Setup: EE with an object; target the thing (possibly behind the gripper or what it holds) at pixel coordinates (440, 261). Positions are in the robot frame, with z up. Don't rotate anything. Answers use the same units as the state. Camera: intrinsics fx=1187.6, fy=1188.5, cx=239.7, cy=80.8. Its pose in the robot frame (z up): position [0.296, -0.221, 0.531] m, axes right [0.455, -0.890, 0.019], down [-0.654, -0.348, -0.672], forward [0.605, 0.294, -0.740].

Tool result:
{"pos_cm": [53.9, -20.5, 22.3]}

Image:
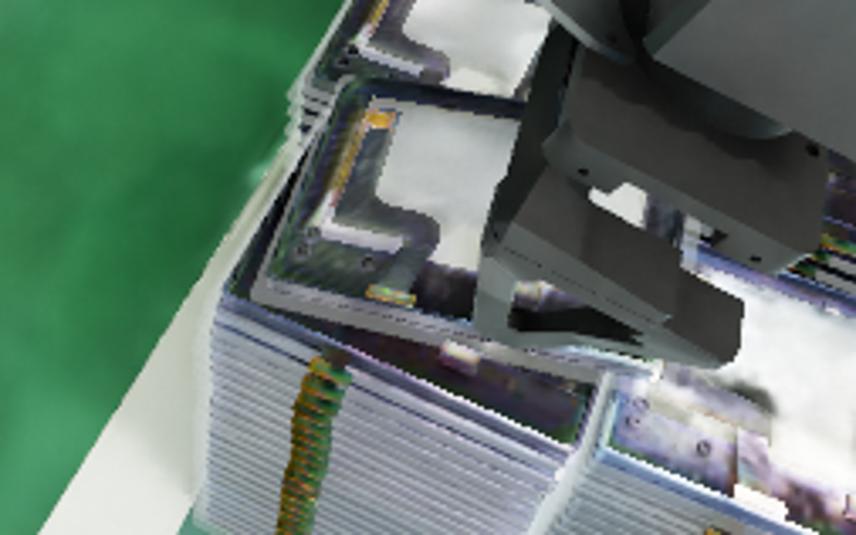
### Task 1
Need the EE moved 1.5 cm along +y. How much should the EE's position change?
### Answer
[0.0, 1.5, 0.0]
